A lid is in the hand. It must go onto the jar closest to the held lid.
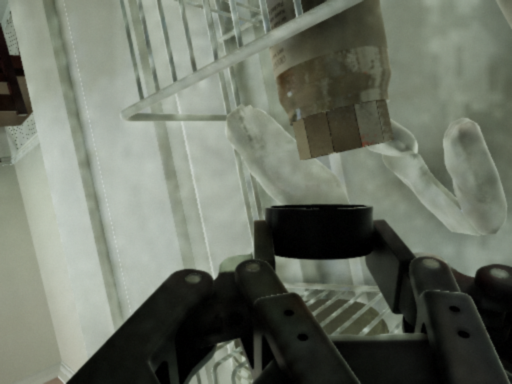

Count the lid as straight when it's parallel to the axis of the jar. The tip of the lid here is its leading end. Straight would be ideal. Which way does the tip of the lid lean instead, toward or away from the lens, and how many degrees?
Away from the lens, 5°
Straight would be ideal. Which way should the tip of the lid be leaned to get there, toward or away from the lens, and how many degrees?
Toward the lens, 5°
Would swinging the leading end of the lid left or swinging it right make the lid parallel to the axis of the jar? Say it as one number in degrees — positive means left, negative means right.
10
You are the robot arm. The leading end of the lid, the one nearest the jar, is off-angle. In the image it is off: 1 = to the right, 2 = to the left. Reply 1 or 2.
1
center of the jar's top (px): (345, 151)
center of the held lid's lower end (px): (317, 206)
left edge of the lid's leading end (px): (265, 206)
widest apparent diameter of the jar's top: 95 px
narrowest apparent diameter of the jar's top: 2 px
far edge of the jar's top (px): (343, 151)
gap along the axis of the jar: 20 mm
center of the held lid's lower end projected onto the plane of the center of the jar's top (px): (308, 159)
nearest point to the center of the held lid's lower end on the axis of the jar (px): (355, 198)
